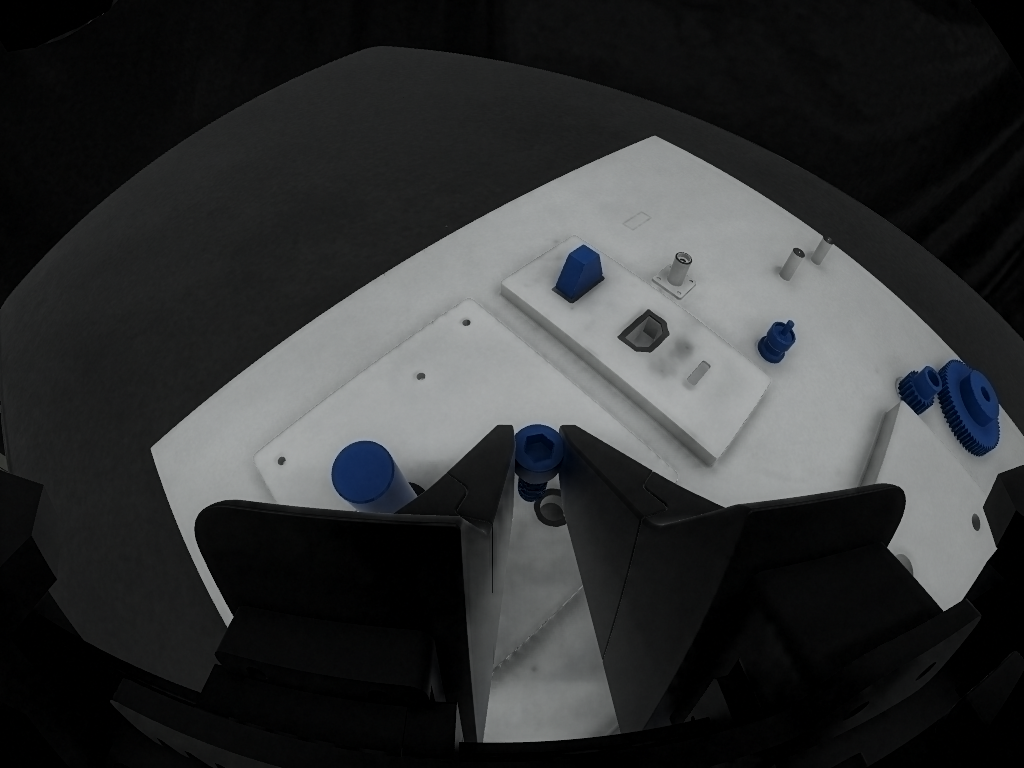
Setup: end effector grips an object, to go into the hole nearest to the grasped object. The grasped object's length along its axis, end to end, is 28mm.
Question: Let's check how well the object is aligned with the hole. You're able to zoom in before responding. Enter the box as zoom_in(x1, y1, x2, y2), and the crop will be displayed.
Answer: zoom_in(470, 410, 610, 550)
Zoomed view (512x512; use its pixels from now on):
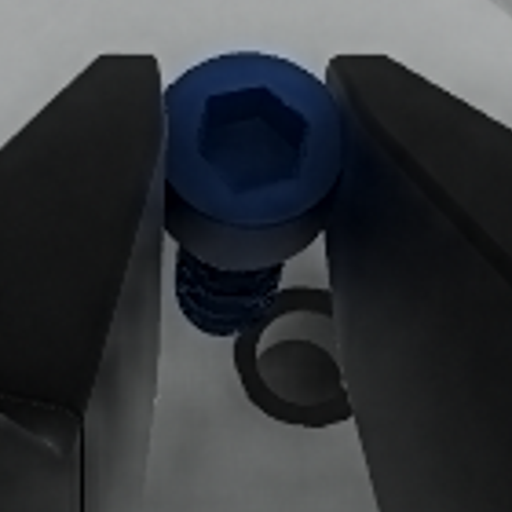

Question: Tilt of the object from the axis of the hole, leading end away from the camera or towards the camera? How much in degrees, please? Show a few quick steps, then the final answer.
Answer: If it were straight, the object would be seen about 18° from end-on
It's seen about 21° from end-on
Its upper end leans 21 - 18 = 3° away from the camera, so its leading end points towards the camera
Final answer: 3 degrees towards

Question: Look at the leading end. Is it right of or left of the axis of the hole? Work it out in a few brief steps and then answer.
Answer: Leading end at [224, 288], hole at [306, 356]
Gap along the axis ≈ 13.6 mm
Pushed straight in, it lands at [216, 335]
Its miss has a component of 92.3 px left
Scale that way ≈ 11.36 px/mm
Offset = 92.3 / 11.36 = 8.1 mm
Final answer: left

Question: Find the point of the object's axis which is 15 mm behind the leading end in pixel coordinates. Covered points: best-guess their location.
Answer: [237, 215]

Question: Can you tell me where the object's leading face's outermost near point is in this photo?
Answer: [211, 334]

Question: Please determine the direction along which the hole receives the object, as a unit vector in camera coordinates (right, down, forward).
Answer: [-0.01, 0.52, 0.85]

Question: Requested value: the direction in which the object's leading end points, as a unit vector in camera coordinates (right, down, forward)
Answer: [-0.02, 0.56, 0.83]

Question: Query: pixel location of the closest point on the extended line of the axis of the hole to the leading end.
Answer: [323, 312]

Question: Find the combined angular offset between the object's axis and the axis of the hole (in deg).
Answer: 3
